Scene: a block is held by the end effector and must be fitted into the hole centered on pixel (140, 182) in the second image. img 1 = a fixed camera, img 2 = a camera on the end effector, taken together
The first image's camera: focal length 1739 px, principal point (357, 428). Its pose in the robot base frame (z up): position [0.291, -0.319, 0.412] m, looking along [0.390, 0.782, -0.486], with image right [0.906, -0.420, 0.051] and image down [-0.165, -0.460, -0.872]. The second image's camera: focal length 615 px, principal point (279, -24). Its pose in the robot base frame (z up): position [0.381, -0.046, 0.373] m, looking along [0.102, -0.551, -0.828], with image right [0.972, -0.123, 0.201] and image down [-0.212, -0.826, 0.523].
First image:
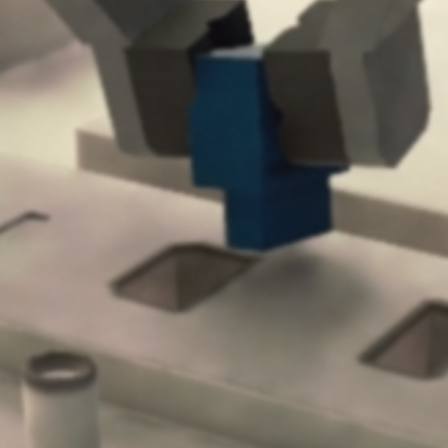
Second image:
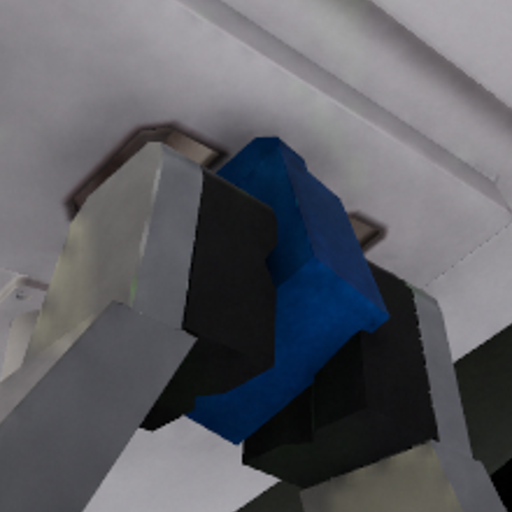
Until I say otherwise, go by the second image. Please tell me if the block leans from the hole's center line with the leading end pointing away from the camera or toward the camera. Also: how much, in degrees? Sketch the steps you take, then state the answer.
If it were straight, the block would be seen about 51° from end-on
It's seen about 38° from end-on
Its rear end leans 51 - 38 = 13° toward the camera, so its leading end points away from the camera
So: 13 degrees away
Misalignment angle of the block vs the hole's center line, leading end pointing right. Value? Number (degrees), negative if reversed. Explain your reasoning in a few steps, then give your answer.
Leading end at (240, 183)
20 mm back along its center line: (265, 305)
If it were straight, that would be at (268, 331)
The difference has a component of 2.4 px left
At about 9.39 px/mm, that's 2.4 / 9.39 = 0.3 mm
Its rear end leans asin(0.3 / 20) = 1° that way, so its leading end points right
So: +1
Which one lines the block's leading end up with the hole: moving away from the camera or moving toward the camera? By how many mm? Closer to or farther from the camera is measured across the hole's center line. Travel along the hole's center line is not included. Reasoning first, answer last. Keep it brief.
The second image: leading end at (240, 183), hole at (140, 182)
The first image: leading end at (275, 239), hole at (182, 273)
Let g be the gap along the axis, d the offset away from the second image's camera, and s the offset to the right in the second image
s ≈ 13.3 mm
In the second image it looks 1.3 mm out along the axis: 0.76 g + 0.65 d - 0.06 s = 1.3
In the first image it looks 4.8 mm out along the axis: 0.91 g - 0.4 d + 0.09 s = 4.8
Solving: g = 3.6 mm, d = -0.9 mm
So: 0.9 mm away
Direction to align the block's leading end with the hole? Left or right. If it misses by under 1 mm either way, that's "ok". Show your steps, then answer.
Leading end at (240, 183), hole at (140, 182)
Gap along the axis ≈ 3.6 mm
Pushed straight in, it lands at (236, 162)
Its miss has a component of 97.9 px right
Scale that way ≈ 7.34 px/mm
Offset = 97.9 / 7.34 = 13.3 mm
So: Left
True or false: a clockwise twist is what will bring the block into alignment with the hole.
False
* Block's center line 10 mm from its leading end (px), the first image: (272, 167)
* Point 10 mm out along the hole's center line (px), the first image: (182, 205)
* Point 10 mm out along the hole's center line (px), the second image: (141, 247)
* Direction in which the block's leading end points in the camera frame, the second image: [-0.19, -0.33, 0.93]
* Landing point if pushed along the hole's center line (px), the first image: (274, 263)
